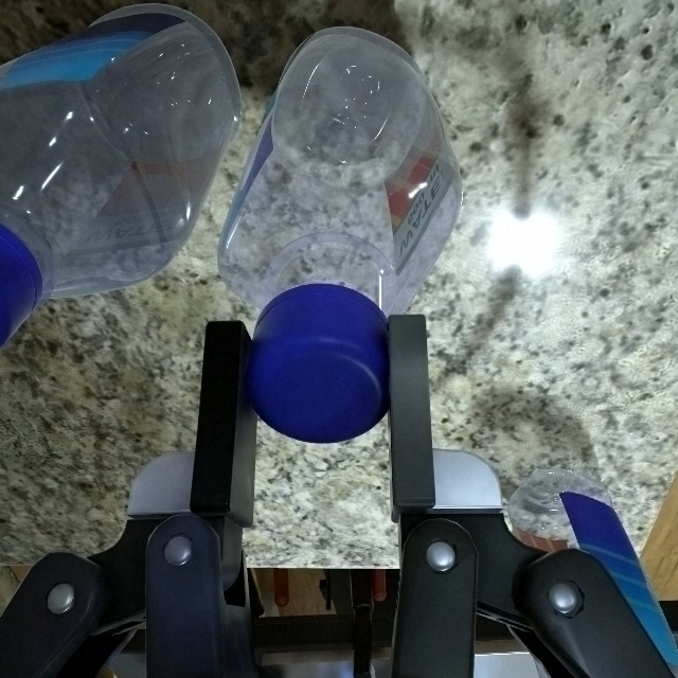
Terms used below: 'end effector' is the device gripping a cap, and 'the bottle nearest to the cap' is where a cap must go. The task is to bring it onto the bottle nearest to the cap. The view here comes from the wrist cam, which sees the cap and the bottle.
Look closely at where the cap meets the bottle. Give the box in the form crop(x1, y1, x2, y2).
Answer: crop(250, 220, 450, 420)
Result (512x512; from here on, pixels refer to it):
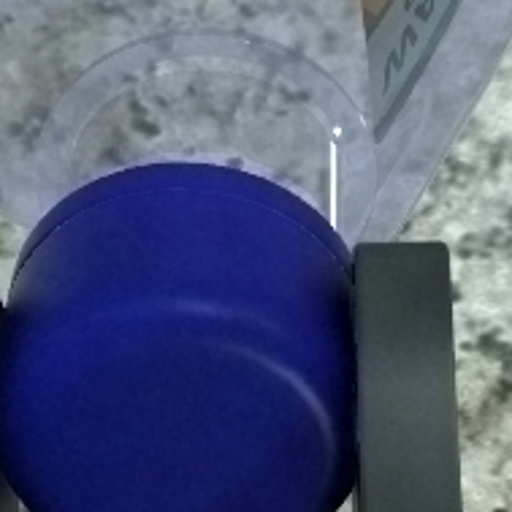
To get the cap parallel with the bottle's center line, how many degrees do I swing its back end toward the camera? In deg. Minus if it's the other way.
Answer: +1
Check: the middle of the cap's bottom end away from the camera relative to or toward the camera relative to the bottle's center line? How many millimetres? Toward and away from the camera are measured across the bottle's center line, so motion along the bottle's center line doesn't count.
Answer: away, 2 mm
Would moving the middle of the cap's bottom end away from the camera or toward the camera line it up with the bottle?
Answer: toward
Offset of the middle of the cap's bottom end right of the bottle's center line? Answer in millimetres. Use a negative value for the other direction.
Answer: -1
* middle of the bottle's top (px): (197, 278)
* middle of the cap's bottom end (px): (187, 311)
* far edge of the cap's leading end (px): (175, 442)
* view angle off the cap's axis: 38 deg
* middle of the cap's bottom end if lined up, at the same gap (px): (196, 290)
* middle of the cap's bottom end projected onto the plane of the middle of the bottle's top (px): (189, 298)
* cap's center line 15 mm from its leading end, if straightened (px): (175, 427)
